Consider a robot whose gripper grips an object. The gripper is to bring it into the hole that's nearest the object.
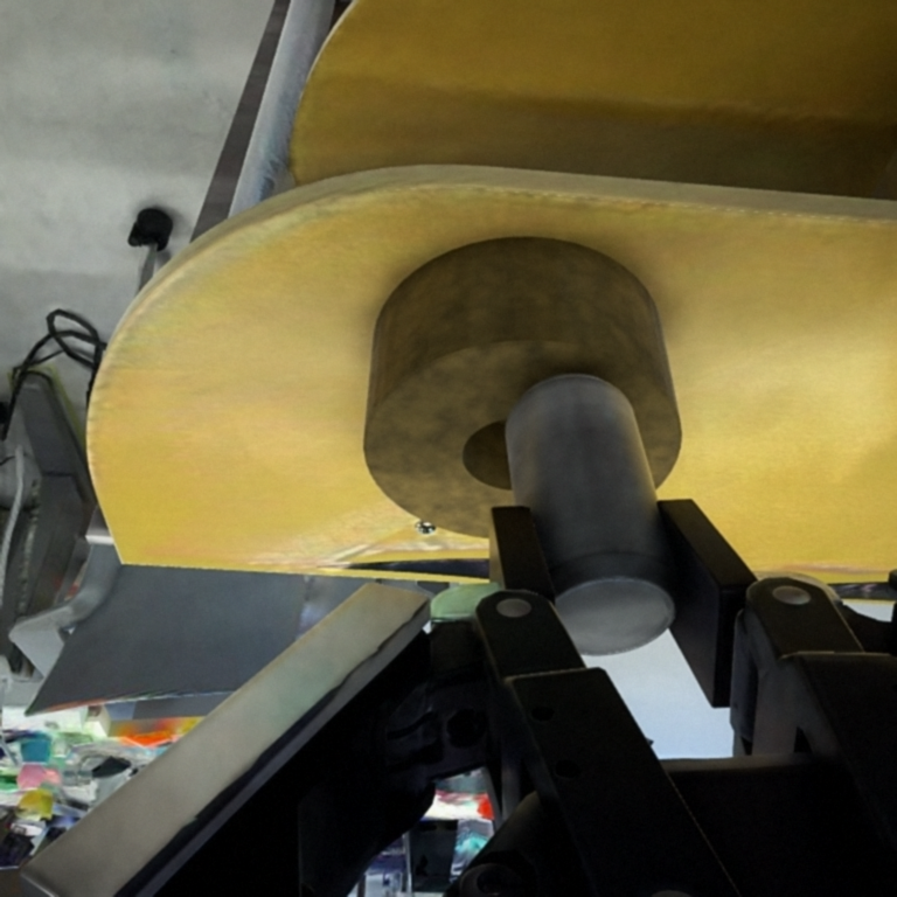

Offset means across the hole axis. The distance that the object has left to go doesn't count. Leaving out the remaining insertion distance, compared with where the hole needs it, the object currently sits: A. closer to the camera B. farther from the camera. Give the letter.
A

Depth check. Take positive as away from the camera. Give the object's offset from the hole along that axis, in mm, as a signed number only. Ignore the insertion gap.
-21
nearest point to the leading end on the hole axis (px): (522, 476)

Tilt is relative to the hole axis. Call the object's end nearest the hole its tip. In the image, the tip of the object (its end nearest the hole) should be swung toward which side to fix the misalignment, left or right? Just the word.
right
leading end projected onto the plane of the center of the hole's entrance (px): (565, 394)
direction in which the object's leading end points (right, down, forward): [-0.04, -0.69, 0.72]
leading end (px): (567, 415)

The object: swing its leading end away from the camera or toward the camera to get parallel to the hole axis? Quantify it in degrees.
toward, 7.2°
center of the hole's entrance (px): (521, 455)
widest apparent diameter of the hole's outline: 118 px
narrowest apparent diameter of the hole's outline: 73 px
